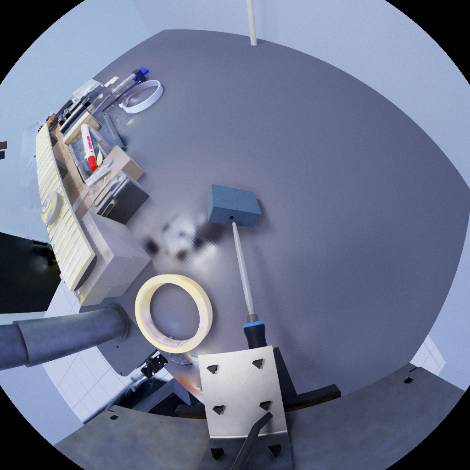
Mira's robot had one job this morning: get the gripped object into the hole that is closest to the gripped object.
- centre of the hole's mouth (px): [232, 217]
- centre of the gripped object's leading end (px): [233, 223]
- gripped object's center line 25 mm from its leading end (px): [237, 244]
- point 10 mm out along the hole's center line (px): [233, 224]
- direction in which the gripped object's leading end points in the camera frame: [-0.17, -0.86, 0.48]
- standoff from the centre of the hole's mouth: 9 mm
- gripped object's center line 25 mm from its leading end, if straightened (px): [236, 241]
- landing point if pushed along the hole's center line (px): [232, 217]

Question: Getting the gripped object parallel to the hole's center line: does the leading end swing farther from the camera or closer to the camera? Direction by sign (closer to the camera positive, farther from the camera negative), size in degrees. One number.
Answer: -11.2

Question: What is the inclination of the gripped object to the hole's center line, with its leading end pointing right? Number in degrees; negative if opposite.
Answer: -1.1

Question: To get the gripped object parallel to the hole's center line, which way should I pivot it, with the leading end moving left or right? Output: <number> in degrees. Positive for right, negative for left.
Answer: 1.1

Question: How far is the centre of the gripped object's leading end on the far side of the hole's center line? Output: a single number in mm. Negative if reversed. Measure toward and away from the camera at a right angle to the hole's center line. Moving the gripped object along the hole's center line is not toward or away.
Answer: -1
